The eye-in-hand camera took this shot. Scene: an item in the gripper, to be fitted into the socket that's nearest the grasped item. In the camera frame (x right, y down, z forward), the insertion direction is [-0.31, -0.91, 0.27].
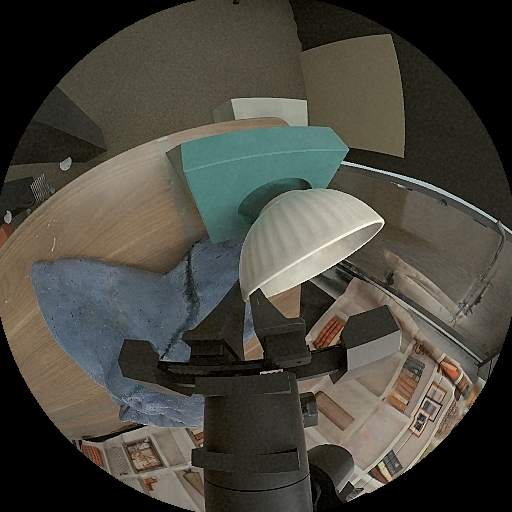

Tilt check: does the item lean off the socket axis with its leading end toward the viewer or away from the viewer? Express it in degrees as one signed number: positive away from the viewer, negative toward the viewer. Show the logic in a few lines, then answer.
If it were straight, the item would be seen about 64° from end-on
It's seen about 63° from end-on
Its rear end leans 64 - 63 = 1° toward the viewer, so its leading end points away from the viewer
Answer: 1
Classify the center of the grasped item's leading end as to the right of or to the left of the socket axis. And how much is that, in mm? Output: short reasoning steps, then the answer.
Leading end at (283, 209), socket at (276, 204)
Gap along the axis ≈ 8.2 mm
Pushed straight in, it lands at (280, 203)
Its miss has a component of 4.8 px to the right
Scale that way ≈ 0.99 px/mm
Offset = 4.8 / 0.99 = 4.8 mm
Answer: 4.8 mm right
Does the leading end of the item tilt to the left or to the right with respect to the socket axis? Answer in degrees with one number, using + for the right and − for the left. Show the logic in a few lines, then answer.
Leading end at (283, 209)
50 mm back along its center line: (309, 253)
If it were straight, that would be at (303, 256)
The difference has a component of 6.8 px to the right
At about 1.1 px/mm, that's 6.8 / 1.1 = 6.2 mm
Its rear end leans asin(6.2 / 50) = 7° that way, so its leading end points to the left
Answer: -7
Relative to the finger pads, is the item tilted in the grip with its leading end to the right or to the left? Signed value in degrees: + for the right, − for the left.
-15
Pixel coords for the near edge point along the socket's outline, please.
(265, 183)
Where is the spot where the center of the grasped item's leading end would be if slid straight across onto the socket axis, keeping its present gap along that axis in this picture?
(279, 211)
